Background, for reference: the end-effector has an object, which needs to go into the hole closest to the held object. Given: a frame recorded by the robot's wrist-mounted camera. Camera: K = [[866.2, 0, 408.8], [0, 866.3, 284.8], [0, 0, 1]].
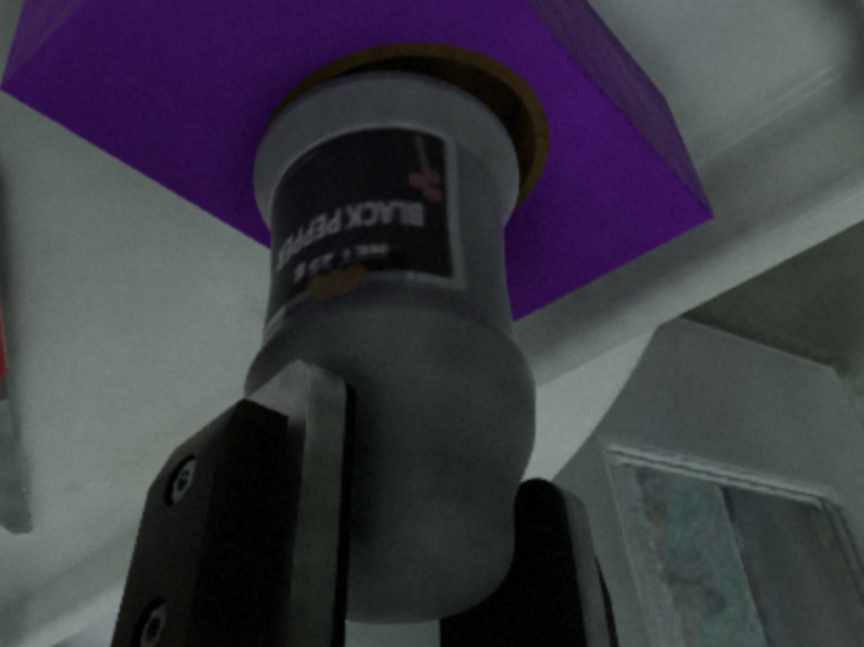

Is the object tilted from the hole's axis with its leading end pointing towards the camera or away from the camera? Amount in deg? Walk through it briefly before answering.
Leading end at [386, 179]
50 mm back along its center line: [390, 431]
If it were straight, that would be at [417, 447]
The difference has a component of 17.3 px towards the camera
At about 3.51 px/mm, that's 17.3 / 3.51 = 4.9 mm
Its rear end leans asin(4.9 / 50) = 6° that way, so its leading end points away from the camera
So: away, 6°

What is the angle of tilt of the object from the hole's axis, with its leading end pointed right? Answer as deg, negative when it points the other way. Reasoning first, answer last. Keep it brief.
Leading end at [386, 179]
50 mm back along its center line: [390, 431]
If it were straight, that would be at [417, 447]
The difference has a component of 23.9 px left
At about 7.58 px/mm, that's 23.9 / 7.58 = 3.2 mm
Its rear end leans asin(3.2 / 50) = 4° that way, so its leading end points right
So: +4

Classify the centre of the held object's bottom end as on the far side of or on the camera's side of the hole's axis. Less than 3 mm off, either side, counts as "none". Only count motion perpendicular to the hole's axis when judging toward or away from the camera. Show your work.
Leading end at [386, 179], hole at [406, 162]
Gap along the axis ≈ 4.3 mm
Pushed straight in, it lands at [384, 161]
Its miss has a component of 3.7 px towards the camera
Scale that way ≈ 4.16 px/mm
Offset = 3.7 / 4.16 = 0.9 mm
So: none

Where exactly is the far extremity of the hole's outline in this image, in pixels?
[415, 245]

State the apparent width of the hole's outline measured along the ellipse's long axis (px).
262 px

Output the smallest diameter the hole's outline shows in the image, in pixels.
188 px

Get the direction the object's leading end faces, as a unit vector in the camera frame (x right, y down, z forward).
[-0.03, -0.74, 0.68]
